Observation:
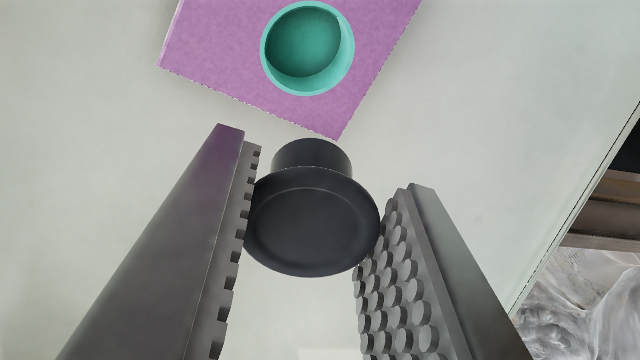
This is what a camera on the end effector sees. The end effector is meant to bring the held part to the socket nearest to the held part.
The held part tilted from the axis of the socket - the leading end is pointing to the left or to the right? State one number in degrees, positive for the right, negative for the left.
13
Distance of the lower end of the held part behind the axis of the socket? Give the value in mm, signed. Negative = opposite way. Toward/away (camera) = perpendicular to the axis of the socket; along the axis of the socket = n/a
11.8
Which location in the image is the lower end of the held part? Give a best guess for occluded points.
[311, 171]
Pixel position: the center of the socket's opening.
[307, 50]
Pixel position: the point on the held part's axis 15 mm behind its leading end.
[308, 223]
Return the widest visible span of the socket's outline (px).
88 px
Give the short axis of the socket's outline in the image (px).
84 px
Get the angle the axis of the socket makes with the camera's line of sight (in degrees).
19 degrees
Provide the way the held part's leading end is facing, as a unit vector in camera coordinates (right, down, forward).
[0.02, -0.62, 0.79]
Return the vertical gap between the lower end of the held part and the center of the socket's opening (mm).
31.3 mm
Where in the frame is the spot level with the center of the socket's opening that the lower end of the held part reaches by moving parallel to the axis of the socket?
[290, 107]
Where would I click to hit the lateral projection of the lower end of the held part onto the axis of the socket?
[335, 103]
